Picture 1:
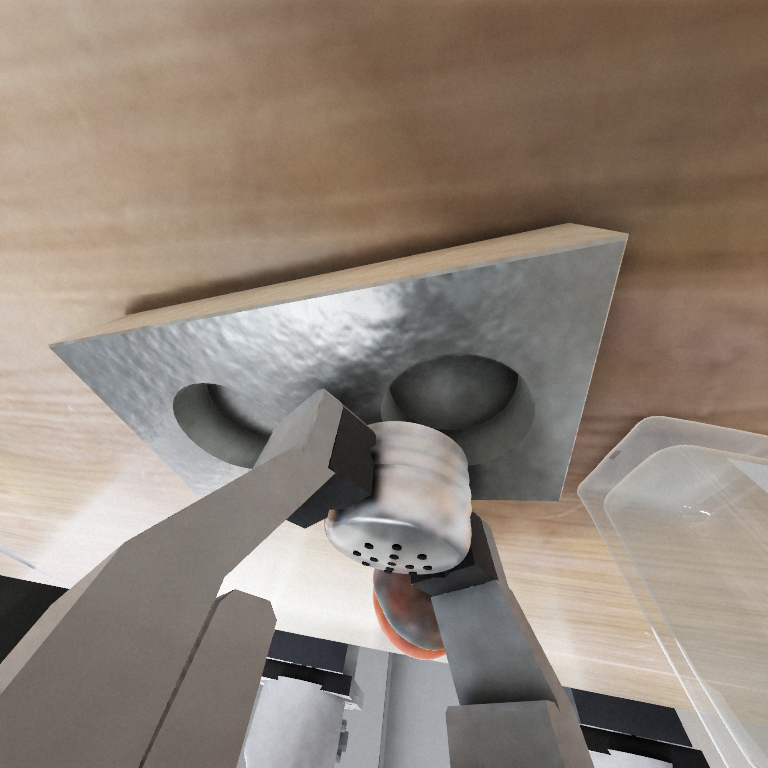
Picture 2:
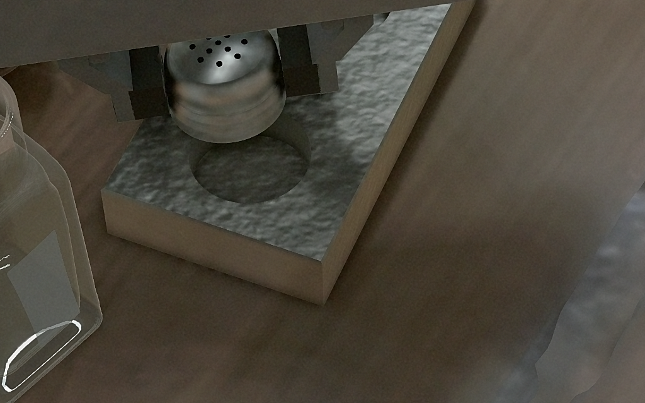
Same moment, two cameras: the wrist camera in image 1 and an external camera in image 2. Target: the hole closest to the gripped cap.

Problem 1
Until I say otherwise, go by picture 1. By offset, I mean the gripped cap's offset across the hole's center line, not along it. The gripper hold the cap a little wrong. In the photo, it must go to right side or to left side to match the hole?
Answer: Right side

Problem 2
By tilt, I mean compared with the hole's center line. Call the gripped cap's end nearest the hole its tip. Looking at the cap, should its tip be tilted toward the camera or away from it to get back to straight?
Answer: away

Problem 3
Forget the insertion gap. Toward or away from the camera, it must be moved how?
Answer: Toward the camera
